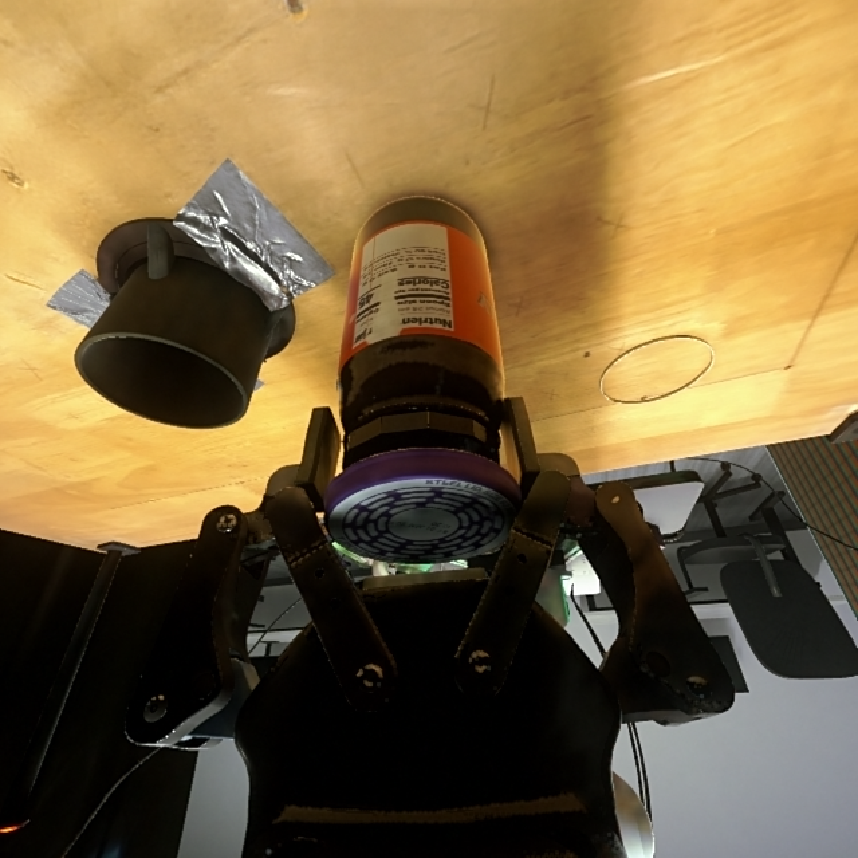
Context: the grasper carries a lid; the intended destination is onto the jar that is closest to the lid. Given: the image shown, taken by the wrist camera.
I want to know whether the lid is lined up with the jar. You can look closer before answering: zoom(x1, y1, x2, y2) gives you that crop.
zoom(250, 260, 580, 590)
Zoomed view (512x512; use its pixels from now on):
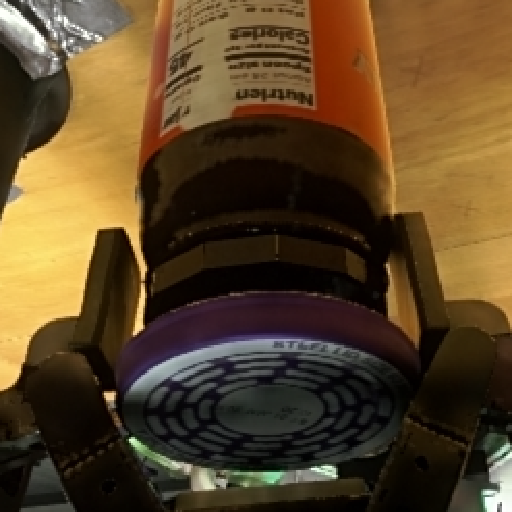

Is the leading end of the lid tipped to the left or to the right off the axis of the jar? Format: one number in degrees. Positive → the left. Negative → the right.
0.8

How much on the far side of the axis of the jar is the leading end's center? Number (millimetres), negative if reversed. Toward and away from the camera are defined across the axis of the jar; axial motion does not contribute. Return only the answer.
-5.9

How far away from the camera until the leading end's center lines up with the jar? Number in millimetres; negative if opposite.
5.9

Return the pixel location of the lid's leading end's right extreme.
[416, 375]

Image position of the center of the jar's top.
[266, 327]

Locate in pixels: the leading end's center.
[268, 380]

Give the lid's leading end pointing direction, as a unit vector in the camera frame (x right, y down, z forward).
[-0.04, -0.77, 0.64]

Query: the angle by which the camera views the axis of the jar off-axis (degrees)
64.3

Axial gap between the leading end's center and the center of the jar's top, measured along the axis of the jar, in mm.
16.0 mm

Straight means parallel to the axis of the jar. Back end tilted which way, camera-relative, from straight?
Toward the camera.

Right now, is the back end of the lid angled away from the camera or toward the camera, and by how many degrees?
Toward the camera, 7.9 degrees

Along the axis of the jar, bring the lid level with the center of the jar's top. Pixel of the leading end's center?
[267, 316]

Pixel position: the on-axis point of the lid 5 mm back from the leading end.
[269, 400]

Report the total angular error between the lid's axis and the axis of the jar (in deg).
7.9
